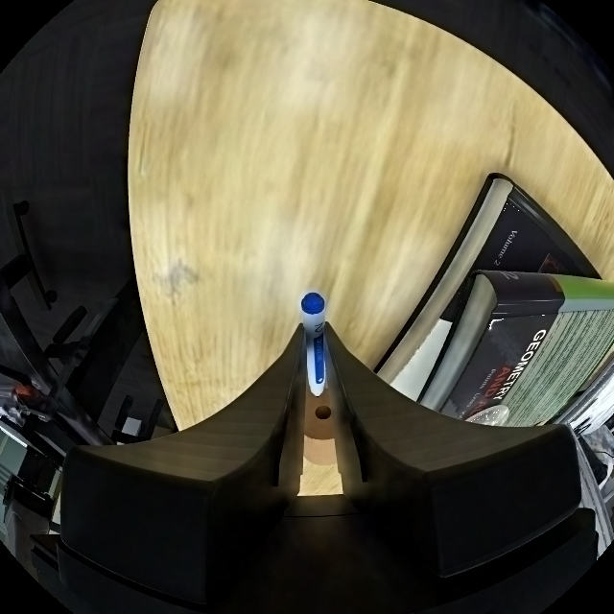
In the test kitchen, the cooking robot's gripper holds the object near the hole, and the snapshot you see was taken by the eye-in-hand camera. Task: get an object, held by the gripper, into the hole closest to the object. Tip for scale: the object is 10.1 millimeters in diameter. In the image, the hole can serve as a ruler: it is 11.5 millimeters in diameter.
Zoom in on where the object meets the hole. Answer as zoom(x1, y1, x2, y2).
zoom(290, 350, 390, 450)
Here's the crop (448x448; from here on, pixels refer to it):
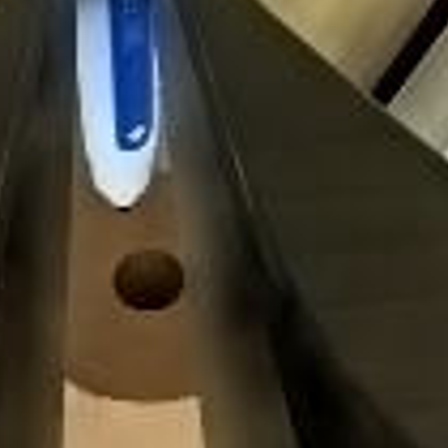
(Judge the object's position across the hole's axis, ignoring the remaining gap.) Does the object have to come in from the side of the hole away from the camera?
Yes
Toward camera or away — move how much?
9.5 mm toward the camera.
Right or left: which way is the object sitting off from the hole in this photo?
left
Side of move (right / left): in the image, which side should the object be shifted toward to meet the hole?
Right
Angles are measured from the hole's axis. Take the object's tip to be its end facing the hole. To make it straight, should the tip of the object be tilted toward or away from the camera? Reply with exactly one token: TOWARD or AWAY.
TOWARD
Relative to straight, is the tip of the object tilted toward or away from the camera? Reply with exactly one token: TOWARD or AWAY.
AWAY
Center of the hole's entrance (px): [149, 279]
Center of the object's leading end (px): [123, 208]
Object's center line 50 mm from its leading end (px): [115, 39]
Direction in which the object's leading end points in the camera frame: [0.05, 0.69, 0.72]
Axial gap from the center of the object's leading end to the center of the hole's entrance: 6.8 mm
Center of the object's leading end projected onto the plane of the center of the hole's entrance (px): [125, 231]
